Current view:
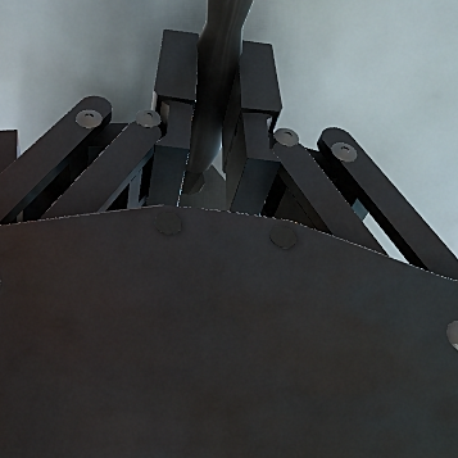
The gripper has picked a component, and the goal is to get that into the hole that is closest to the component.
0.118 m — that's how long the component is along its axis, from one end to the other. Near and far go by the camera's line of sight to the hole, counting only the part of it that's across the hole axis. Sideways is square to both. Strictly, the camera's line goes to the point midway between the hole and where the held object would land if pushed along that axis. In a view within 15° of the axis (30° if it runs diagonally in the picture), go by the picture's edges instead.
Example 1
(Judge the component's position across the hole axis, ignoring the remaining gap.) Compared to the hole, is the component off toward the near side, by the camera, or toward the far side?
Toward the far side, 4.6 mm.

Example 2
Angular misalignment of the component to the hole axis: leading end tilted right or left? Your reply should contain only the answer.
right

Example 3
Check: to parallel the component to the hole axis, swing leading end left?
yes

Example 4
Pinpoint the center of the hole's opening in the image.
[180, 173]

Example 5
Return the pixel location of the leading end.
[193, 164]

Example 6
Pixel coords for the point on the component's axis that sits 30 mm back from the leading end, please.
[216, 58]

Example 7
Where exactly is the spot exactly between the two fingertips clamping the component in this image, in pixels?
[211, 69]

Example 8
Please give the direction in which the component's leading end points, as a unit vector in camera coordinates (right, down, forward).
[-0.11, 0.70, 0.71]

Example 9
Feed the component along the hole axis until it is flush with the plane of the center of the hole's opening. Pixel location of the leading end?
[192, 166]

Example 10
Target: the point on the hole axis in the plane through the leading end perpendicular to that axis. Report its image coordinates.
[181, 171]

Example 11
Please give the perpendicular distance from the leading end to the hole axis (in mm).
4.9 mm
